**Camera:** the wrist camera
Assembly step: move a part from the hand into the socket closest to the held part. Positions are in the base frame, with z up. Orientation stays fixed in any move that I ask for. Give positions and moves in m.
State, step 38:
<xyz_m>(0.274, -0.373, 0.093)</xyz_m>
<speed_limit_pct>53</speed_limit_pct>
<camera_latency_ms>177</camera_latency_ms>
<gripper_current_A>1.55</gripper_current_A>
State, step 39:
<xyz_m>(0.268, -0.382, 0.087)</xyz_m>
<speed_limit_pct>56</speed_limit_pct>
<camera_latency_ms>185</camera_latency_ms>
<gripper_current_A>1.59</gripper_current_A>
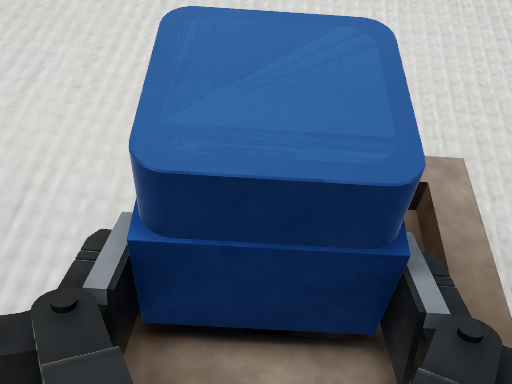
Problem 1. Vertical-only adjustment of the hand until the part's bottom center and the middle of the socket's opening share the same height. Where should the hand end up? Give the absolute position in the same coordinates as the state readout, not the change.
(0.268, -0.382, 0.079)
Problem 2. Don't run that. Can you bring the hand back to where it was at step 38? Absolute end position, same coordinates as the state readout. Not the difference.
(0.274, -0.373, 0.093)
